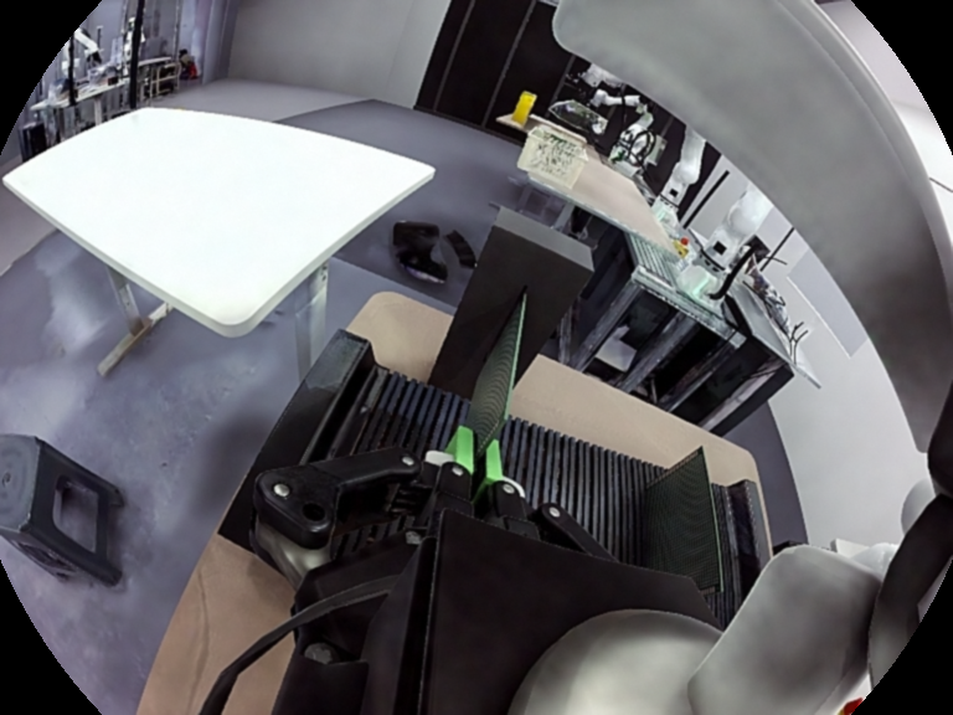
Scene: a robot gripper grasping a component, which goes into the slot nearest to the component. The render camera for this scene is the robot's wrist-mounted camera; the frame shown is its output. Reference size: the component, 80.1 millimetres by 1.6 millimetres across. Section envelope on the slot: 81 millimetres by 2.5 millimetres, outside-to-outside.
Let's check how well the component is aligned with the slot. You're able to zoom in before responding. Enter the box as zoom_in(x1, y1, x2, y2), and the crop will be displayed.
zoom_in(360, 250, 630, 520)
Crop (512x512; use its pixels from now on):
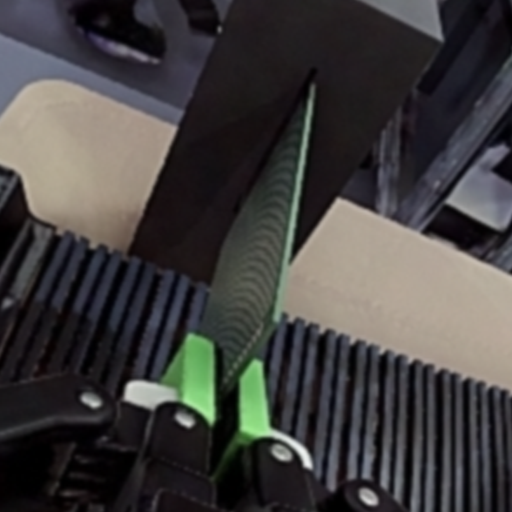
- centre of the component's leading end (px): (266, 169)
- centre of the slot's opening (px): (271, 147)
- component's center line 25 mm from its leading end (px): (257, 205)
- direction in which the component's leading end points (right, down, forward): [0.18, -0.55, 0.82]
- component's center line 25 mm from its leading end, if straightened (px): (255, 214)
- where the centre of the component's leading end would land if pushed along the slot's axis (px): (270, 150)
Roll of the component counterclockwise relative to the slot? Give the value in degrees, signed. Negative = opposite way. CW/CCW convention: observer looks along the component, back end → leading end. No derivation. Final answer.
-1
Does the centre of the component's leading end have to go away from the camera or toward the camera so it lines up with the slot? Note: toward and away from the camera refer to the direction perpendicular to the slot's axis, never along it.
toward
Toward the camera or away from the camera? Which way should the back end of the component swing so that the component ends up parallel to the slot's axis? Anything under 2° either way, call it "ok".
away
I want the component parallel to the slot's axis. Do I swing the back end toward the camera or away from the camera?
away
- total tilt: 9°
